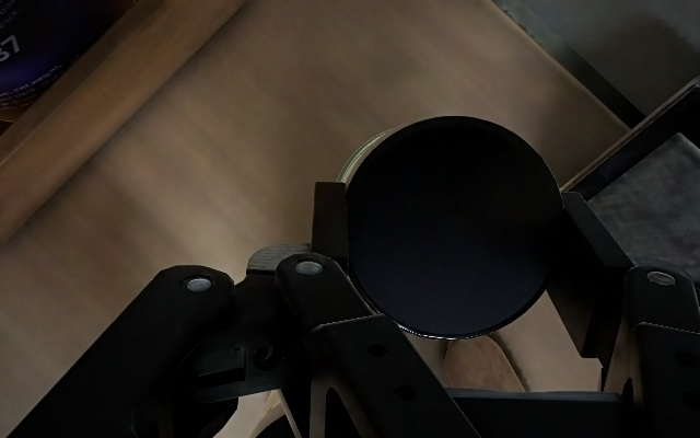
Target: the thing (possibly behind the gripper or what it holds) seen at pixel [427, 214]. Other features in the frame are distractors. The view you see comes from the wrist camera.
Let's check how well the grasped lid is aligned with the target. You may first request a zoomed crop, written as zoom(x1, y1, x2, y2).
zoom(240, 10, 640, 410)
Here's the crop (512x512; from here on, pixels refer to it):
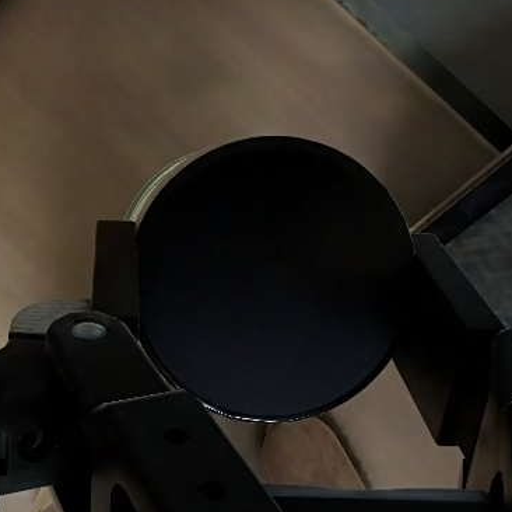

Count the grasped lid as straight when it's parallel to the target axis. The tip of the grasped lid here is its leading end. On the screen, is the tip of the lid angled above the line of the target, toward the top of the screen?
Yes

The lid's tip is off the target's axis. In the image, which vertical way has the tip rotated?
Up

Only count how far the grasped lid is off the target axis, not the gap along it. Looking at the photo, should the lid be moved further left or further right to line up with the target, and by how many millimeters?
Further left, 3.1 mm

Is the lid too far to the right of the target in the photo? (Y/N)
Y

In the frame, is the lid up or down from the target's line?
It's down from the line in the frame.

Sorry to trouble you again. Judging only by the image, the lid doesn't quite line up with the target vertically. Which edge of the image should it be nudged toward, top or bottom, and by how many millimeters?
Top, 2.5 mm
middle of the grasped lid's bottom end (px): [262, 273]
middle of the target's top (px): [240, 262]
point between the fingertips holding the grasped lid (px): [257, 267]
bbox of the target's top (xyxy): [122, 145, 356, 380]
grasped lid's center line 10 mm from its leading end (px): [271, 281]
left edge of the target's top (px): [120, 261]
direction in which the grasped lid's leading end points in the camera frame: [-0.03, -0.14, 0.99]
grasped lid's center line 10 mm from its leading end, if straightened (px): [271, 269]
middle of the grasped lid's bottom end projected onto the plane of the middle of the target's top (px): [256, 275]
